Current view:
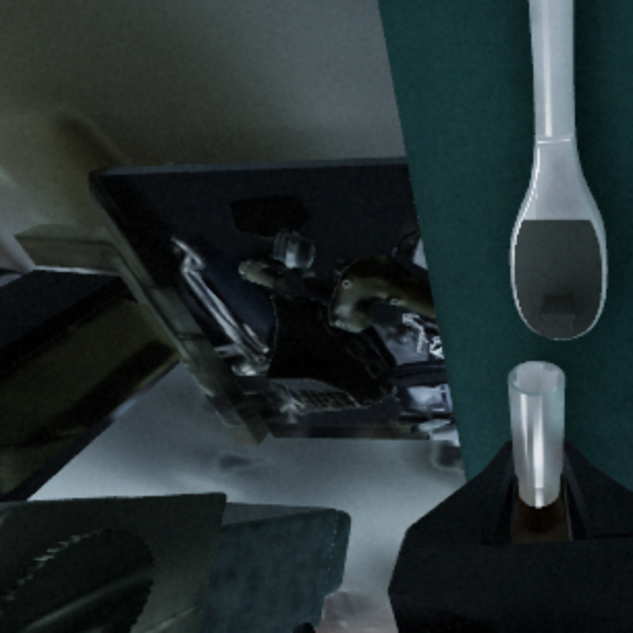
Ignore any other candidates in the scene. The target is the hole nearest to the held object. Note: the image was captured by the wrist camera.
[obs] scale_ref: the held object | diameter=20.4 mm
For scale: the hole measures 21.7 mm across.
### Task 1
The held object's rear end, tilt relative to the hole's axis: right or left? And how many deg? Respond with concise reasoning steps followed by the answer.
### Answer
Leading end at (539, 491)
50 mm back along its center line: (537, 407)
If it were straight, that would be at (538, 415)
The difference has a component of 0.8 px left
At about 2.68 px/mm, that's 0.8 / 2.68 = 0.3 mm
Its rear end leans asin(0.3 / 50) = 0° that way
Answer: 0°

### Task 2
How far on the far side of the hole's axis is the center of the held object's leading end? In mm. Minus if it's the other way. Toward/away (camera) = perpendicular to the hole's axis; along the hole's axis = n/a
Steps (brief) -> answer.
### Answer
Leading end at (539, 491), hole at (538, 509)
Gap along the axis ≈ 1.0 mm
Pushed straight in, it lands at (539, 492)
Its miss has a component of 16.8 px to the far side
Scale that way ≈ 2.01 px/mm
Offset = 16.8 / 2.01 = 8.4 mm
Answer: 8.4

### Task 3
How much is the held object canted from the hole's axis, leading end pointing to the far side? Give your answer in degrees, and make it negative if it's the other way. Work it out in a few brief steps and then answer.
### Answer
If it were straight, the held object would be seen about 33° from end-on
It's seen about 38° from end-on
Its rear end leans 38 - 33 = 5° to the far side, so its leading end points to the near side
Answer: -5

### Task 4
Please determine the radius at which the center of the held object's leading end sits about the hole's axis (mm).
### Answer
8.3 mm
